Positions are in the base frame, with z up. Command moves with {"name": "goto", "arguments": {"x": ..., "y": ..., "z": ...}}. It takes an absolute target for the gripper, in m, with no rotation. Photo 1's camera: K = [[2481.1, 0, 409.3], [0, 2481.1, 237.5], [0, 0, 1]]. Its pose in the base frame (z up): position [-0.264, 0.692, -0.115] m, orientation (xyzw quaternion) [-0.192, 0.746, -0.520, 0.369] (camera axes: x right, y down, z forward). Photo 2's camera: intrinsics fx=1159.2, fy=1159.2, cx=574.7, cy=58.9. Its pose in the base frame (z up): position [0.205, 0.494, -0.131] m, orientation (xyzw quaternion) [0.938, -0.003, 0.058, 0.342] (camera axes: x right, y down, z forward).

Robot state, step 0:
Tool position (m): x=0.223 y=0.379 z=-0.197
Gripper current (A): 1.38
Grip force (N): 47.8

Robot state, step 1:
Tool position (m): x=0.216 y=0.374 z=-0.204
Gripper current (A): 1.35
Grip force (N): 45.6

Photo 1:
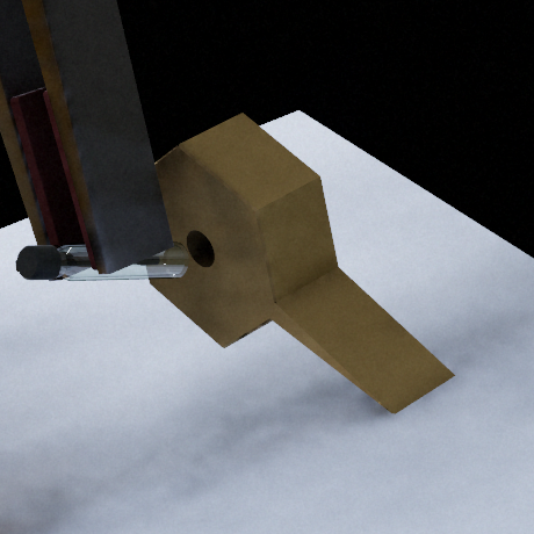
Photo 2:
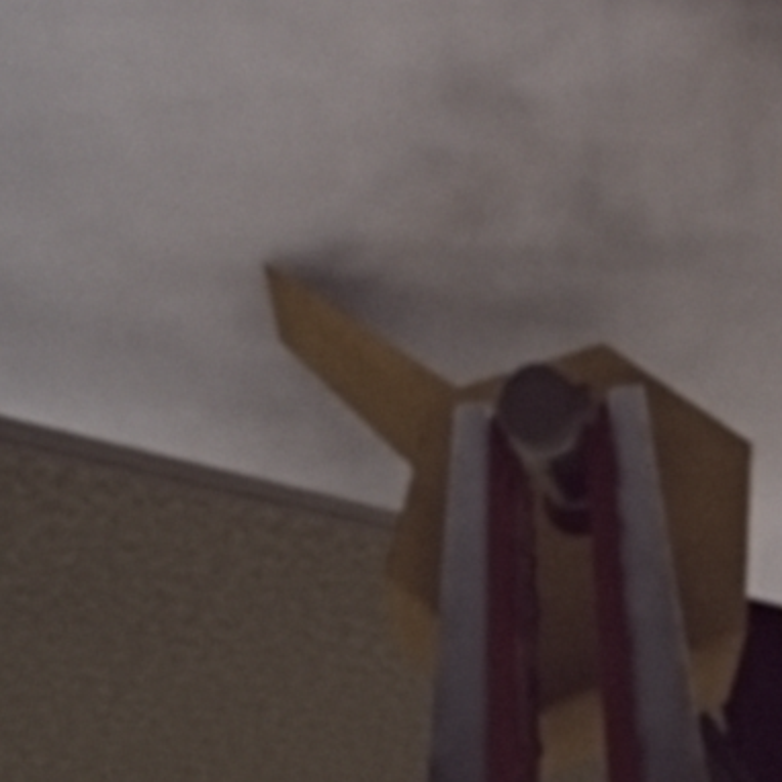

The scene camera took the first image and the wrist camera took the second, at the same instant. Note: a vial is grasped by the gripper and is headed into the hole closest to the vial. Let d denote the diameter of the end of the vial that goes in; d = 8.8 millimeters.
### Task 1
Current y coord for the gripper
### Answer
0.374 m
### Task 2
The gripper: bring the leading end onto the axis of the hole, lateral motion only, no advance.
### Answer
{"name": "goto", "arguments": {"x": 0.217, "y": 0.374, "z": -0.204}}
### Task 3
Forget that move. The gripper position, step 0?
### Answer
x=0.223 y=0.379 z=-0.197
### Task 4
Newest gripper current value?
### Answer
1.35 A
